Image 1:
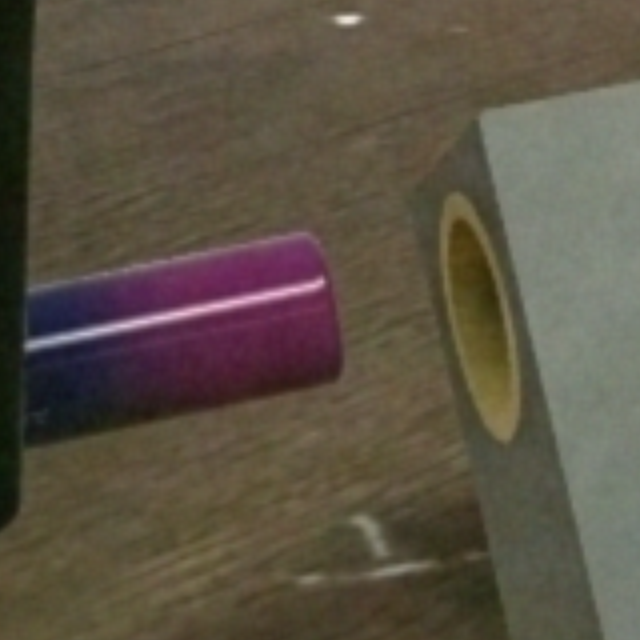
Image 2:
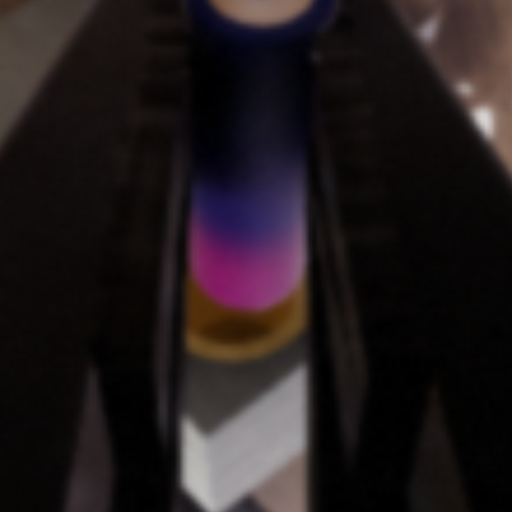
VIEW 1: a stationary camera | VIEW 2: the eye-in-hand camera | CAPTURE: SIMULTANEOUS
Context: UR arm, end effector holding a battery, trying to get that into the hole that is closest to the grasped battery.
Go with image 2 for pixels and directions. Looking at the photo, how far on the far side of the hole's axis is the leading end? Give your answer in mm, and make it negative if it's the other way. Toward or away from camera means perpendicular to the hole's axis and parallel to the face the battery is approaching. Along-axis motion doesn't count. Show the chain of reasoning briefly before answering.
Image 2: leading end at (247,262), hole at (231,281)
Image 1: leading end at (330,306), hole at (478,317)
Let g be the gap along the axis, d the offset away from image 2's camera, and s the offset to the right in image 2
s ≈ 1.5 mm
In image 2 it looks 1.7 mm out along the axis: 0.4 g + 0.92 d - 0.01 s = 1.7
In image 1 it looks 9.4 mm out along the axis: 0.97 g + 0.13 d + 0.2 s = 9.4
Solving: g = 9.7 mm, d = -2.4 mm
So: -2.4
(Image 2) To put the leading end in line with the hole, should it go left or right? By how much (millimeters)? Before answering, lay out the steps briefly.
Leading end at (247,262), hole at (231,281)
Gap along the axis ≈ 9.7 mm
Pushed straight in, it lands at (247,302)
Its miss has a component of 15.9 px right
Scale that way ≈ 10.47 px/mm
Offset = 15.9 / 10.47 = 1.5 mm
So: Left, 1.5 mm
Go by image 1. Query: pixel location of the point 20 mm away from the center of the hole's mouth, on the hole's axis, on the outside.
(183,380)
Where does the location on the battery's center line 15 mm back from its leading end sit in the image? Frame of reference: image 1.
(103,354)
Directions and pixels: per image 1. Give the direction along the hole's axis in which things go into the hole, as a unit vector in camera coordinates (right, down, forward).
[0.94, -0.18, 0.28]
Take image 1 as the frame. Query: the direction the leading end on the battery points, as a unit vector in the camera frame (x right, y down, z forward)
[0.95, -0.18, 0.25]
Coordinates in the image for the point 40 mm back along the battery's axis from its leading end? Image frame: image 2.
(259,10)
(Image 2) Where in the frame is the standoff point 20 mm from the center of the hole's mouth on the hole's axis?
(229,190)
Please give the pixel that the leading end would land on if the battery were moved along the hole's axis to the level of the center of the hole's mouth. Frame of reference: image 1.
(469,276)
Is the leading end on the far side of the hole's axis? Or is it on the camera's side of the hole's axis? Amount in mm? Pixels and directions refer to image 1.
Far side, 0.1 mm
